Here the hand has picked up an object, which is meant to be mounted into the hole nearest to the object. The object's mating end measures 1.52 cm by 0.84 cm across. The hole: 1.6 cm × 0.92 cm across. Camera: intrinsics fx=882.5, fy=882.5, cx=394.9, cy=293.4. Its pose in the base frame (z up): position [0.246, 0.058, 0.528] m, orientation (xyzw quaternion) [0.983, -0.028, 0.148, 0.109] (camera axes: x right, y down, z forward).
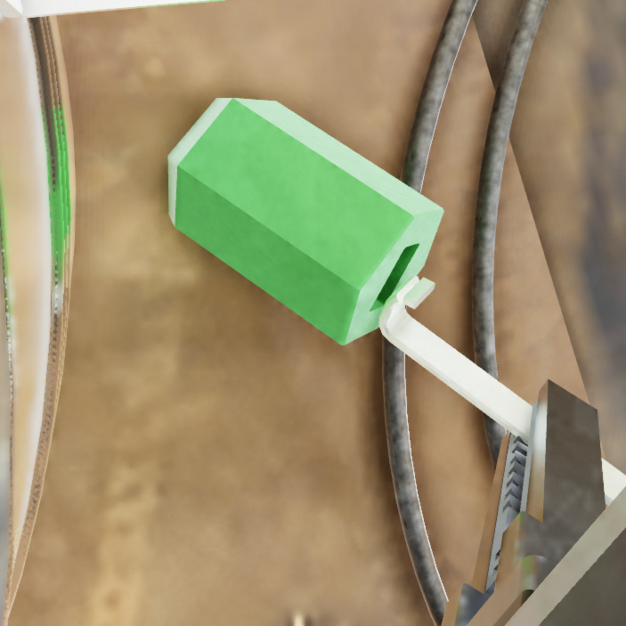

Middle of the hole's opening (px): (394,277)
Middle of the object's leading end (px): (392,298)
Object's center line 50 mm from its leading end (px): (586,442)
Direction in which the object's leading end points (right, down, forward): [-0.79, -0.58, 0.18]
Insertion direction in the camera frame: [-0.80, -0.55, 0.23]
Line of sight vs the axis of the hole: 76.1 degrees

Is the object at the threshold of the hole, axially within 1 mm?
Yes
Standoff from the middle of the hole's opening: 1 mm
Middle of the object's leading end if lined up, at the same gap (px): (398,279)
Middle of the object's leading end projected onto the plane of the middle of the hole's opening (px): (388,296)

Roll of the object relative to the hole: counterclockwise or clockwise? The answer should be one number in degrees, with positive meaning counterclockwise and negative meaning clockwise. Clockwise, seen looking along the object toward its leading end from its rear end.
27.1

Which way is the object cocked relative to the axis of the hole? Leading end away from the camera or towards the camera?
Towards

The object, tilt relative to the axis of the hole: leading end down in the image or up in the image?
Up

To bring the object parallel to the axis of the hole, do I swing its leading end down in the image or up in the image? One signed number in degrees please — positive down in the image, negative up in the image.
2.1

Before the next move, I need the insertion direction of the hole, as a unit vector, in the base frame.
[-0.66, 0.50, -0.57]

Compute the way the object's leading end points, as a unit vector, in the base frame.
[-0.65, 0.55, -0.53]

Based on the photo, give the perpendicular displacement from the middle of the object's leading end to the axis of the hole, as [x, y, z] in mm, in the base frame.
[0.3, 4.9, 4.0]

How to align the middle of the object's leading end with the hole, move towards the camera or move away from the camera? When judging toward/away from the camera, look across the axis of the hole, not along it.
Towards

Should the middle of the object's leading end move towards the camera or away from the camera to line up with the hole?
Towards

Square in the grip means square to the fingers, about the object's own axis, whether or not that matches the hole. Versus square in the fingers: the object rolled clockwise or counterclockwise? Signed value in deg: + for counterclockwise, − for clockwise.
24.1
